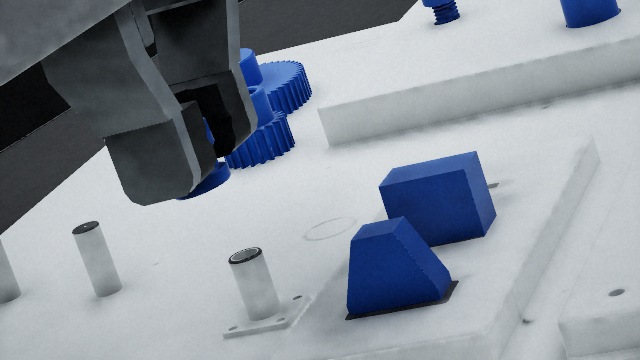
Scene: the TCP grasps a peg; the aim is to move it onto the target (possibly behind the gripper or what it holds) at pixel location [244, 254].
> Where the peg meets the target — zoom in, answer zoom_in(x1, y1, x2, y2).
zoom_in(160, 160, 300, 300)
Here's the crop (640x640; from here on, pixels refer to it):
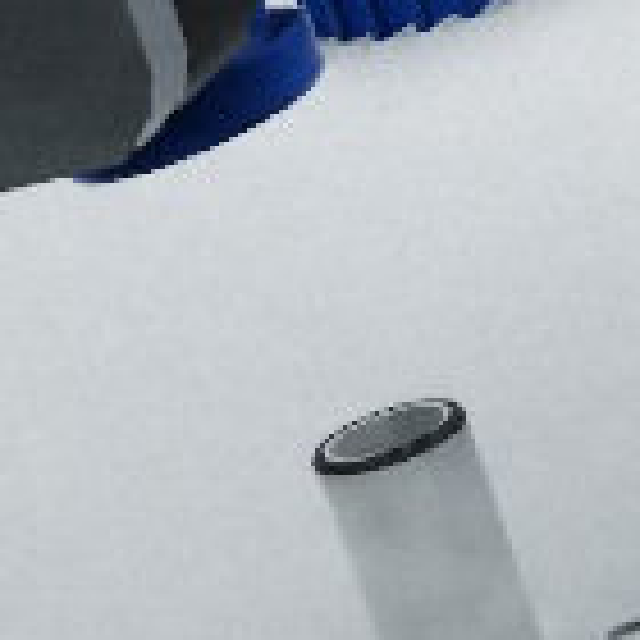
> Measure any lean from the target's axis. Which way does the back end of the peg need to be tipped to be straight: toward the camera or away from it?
The back end needs to be tipped toward the camera.
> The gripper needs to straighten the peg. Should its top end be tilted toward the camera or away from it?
toward
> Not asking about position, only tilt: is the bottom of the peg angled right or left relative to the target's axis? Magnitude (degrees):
Right, 4 degrees
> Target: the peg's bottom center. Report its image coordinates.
(197, 125)
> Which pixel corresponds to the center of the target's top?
(386, 431)
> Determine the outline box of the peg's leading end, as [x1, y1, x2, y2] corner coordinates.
[65, 62, 328, 189]
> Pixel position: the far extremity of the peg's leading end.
(188, 98)
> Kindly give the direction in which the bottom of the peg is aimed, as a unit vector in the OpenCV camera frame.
[0.38, 0.90, 0.22]
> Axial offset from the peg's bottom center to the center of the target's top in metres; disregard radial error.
0.0184 m
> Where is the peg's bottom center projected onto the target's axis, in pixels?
(269, 105)
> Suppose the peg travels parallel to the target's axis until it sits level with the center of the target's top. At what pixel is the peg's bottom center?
(314, 450)
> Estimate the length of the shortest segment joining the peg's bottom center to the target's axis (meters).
0.0040 m
